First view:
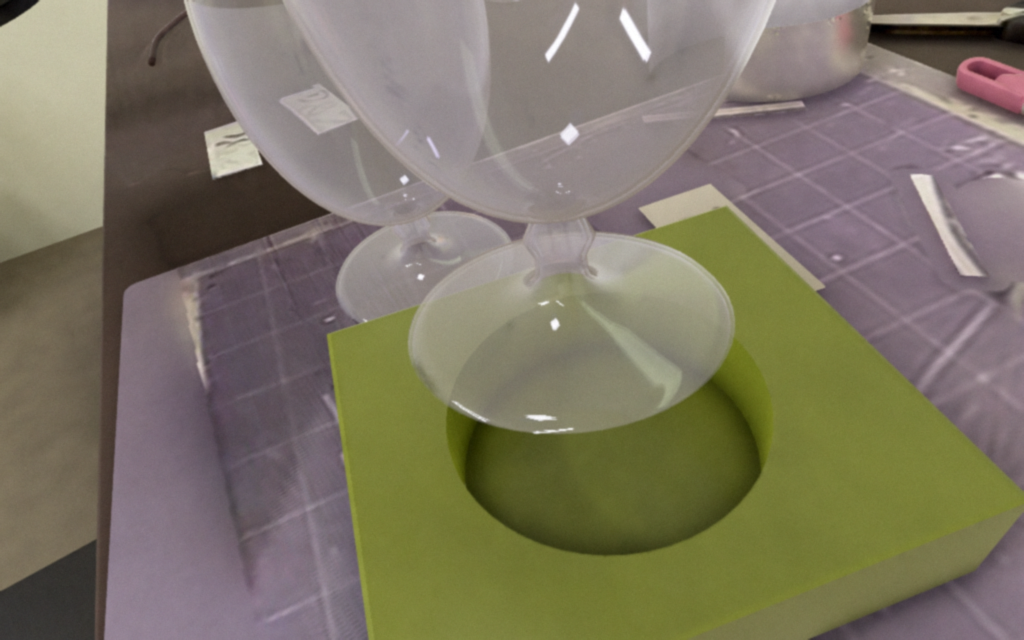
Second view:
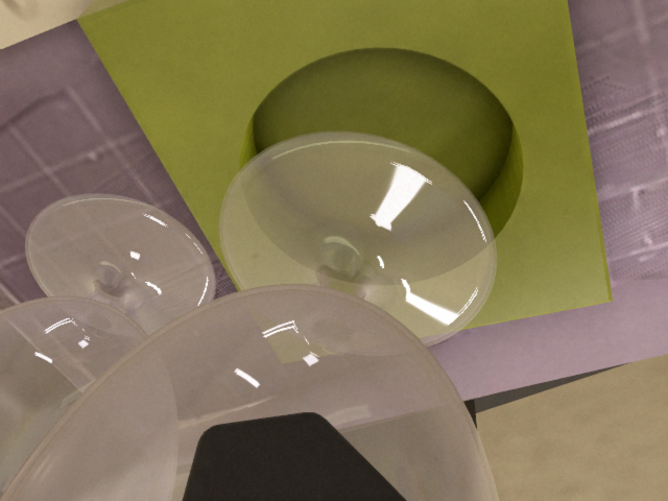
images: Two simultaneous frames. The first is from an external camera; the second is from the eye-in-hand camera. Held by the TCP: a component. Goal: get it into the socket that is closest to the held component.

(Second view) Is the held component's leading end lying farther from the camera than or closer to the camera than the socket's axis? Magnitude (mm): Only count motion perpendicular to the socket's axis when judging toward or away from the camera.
6 mm farther
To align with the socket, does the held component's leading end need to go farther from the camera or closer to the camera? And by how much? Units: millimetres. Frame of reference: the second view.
6 mm closer
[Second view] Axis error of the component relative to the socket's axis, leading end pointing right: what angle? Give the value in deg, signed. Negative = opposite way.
8
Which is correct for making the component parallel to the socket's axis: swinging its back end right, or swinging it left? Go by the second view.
Right
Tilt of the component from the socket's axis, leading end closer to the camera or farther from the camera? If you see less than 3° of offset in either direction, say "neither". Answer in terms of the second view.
neither
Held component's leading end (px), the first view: [566, 317]
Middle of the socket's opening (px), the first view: [602, 401]
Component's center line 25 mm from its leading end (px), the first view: [556, 210]
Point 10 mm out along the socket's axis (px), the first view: [600, 372]
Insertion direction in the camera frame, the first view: [0.15, 0.70, 0.70]
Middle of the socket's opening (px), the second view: [378, 181]
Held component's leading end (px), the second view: [353, 254]
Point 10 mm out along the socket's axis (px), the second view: [378, 204]
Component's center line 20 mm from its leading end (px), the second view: [336, 310]
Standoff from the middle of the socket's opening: 22 mm
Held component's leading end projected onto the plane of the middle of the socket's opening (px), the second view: [357, 200]
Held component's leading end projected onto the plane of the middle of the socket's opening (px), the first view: [575, 384]
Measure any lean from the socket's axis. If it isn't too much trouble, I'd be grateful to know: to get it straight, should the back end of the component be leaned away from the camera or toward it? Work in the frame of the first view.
Toward
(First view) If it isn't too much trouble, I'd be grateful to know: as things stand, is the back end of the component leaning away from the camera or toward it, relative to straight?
Away
